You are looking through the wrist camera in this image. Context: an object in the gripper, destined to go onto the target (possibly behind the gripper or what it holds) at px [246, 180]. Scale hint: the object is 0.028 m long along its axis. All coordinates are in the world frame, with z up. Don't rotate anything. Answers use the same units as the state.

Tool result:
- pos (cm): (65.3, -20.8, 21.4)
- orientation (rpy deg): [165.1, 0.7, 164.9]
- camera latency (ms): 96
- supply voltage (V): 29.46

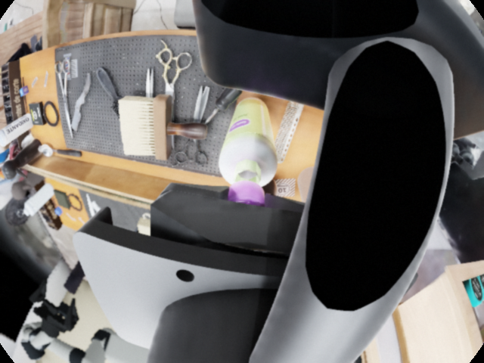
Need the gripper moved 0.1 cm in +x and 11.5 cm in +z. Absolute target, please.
(65.4, -20.8, 32.9)

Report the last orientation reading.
[165.1, 0.7, 164.9]
